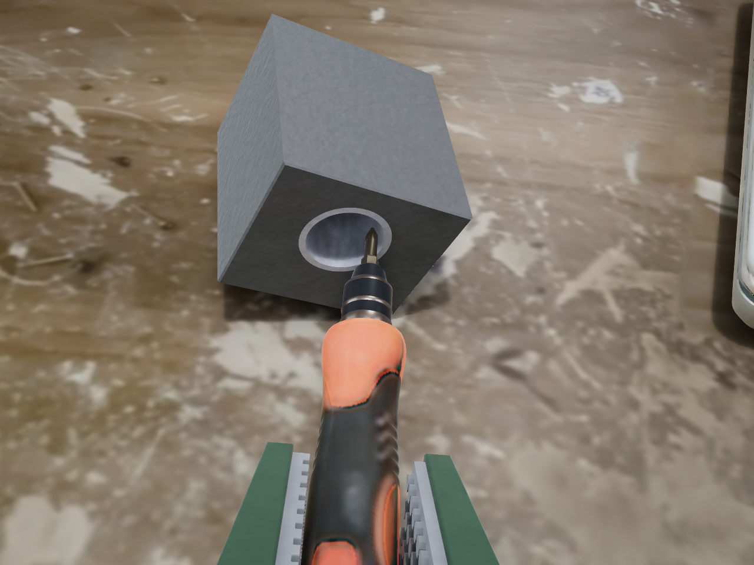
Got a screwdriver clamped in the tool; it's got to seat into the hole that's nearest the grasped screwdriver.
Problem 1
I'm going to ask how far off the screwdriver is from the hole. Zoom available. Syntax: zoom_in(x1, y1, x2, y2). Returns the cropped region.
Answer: zoom_in(290, 100, 660, 470)
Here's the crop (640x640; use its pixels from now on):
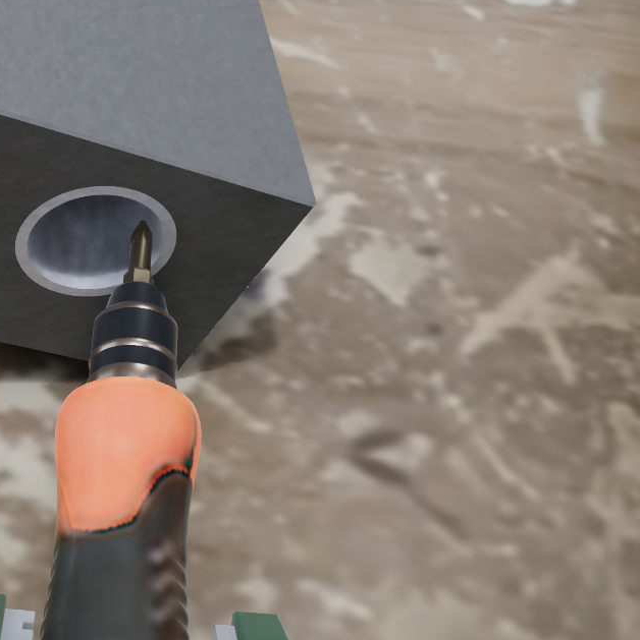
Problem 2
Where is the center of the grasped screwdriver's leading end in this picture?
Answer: (142, 221)
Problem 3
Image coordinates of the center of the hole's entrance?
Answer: (96, 243)
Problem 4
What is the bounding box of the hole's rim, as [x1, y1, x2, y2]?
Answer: [27, 195, 165, 288]
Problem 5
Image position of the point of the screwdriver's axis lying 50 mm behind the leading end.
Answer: (120, 548)
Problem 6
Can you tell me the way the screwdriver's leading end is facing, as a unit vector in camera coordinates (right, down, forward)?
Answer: [0.05, -0.80, 0.60]
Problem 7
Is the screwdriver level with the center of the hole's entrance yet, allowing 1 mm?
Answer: yes
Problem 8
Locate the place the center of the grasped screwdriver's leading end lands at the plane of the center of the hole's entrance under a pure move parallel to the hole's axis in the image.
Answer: (142, 219)
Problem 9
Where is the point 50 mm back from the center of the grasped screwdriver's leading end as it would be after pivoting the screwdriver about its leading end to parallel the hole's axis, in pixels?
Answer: (196, 536)
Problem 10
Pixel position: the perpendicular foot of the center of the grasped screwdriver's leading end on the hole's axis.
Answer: (96, 245)
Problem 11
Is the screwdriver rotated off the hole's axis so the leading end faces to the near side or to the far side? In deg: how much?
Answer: near side, 2°
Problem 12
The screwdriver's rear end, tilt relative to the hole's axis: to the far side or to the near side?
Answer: far side
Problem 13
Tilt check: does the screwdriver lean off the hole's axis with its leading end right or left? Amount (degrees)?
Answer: right, 10°
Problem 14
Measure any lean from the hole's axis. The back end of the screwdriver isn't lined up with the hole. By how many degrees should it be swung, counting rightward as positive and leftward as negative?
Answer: +10°
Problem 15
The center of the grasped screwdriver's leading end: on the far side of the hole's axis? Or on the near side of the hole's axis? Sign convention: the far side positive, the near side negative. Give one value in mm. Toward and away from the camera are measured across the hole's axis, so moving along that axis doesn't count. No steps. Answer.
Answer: -3.4
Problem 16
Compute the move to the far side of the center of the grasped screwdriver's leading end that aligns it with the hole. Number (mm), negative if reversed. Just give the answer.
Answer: +3.4
